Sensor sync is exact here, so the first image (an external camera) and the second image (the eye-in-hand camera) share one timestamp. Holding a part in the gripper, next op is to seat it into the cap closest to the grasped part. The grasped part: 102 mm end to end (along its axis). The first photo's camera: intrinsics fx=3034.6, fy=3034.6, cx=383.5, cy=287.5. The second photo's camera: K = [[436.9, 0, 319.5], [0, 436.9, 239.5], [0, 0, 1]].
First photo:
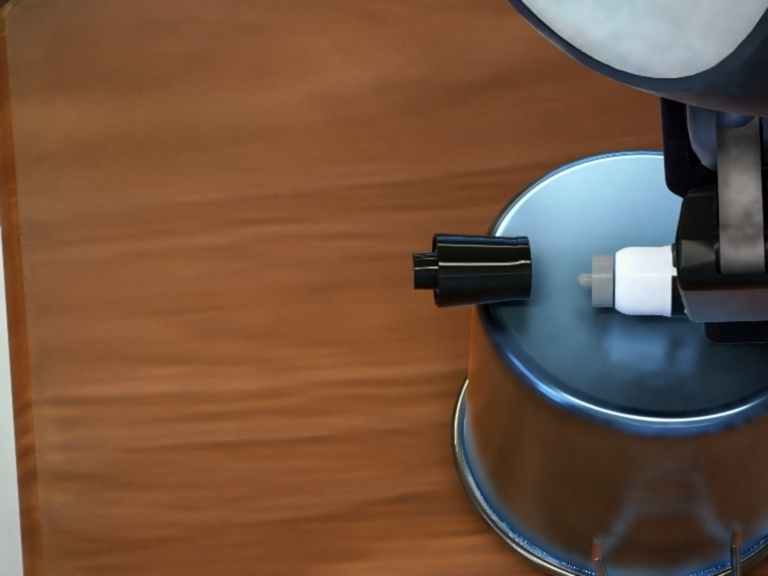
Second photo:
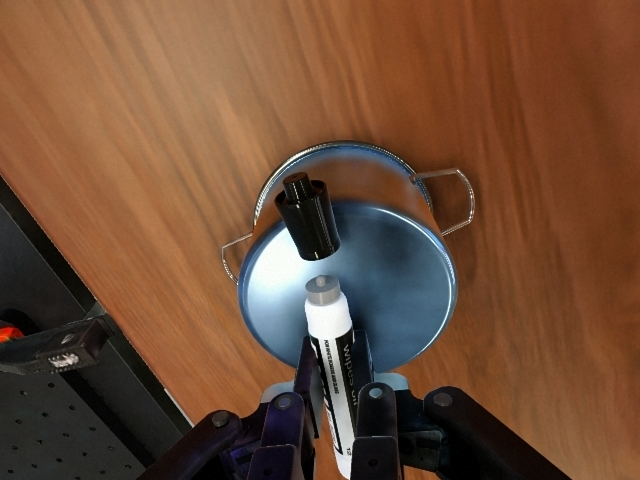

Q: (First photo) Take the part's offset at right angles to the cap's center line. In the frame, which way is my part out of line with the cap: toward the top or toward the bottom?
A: bottom

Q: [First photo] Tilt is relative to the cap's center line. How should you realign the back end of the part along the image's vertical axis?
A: Tilt it up

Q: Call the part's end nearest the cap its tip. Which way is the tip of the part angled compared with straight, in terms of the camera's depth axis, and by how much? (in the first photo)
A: Away from the camera, 9°

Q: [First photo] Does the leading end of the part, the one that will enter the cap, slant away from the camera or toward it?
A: away

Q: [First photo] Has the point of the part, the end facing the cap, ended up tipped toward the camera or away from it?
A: Away from it

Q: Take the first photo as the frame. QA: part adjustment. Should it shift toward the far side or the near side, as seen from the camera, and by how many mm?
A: Far side, 1 mm

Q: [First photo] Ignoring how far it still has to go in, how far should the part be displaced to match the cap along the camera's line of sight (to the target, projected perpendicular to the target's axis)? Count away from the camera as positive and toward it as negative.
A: +1 mm
